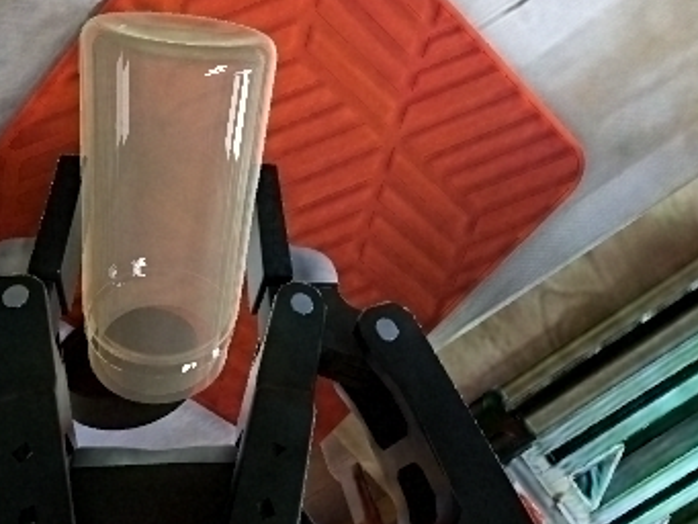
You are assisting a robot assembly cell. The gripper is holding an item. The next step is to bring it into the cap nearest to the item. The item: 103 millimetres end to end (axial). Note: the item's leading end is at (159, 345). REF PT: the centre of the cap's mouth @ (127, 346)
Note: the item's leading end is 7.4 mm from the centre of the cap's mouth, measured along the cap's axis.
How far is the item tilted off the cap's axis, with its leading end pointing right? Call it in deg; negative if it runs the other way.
-5

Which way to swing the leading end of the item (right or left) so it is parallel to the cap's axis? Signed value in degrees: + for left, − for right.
-5

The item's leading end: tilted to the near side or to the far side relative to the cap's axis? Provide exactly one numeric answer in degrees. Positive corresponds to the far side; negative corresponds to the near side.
+9

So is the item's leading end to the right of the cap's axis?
yes

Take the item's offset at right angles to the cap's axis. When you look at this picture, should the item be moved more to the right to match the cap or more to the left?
left

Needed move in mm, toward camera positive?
-11.6 mm
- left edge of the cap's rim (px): (56, 357)
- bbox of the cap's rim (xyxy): [56, 308, 194, 396]
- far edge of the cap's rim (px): (126, 309)
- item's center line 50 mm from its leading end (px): (168, 214)
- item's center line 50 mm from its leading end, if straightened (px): (150, 203)
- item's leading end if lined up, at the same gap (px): (126, 328)
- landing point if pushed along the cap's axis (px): (160, 364)
